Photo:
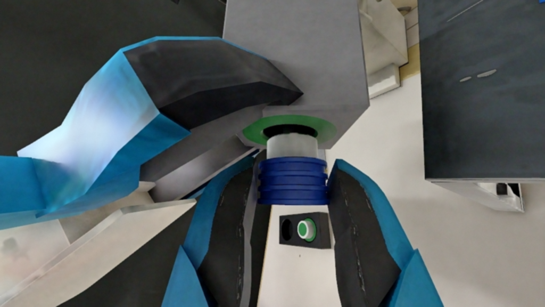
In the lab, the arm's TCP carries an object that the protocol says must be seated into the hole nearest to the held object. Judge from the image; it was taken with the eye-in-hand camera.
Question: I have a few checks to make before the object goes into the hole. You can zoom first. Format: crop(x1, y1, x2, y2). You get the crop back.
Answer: crop(230, 100, 350, 220)
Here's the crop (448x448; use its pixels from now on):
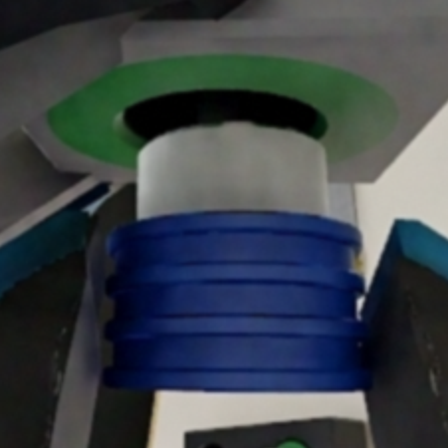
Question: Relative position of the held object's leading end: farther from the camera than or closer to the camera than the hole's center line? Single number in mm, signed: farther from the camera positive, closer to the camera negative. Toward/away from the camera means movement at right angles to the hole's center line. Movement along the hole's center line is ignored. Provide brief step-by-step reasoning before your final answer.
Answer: Leading end at [230, 153], hole at [217, 130]
Gap along the axis ≈ 3.2 mm
Pushed straight in, it lands at [230, 136]
Its miss has a component of 6.2 px farther from the camera
Scale that way ≈ 1.92 px/mm
Offset = 6.2 / 1.92 = 3.2 mm
So: 3.2
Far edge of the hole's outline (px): [218, 159]
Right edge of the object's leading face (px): [323, 151]
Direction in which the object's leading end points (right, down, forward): [0.01, -0.97, 0.25]
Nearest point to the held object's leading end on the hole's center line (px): [217, 148]
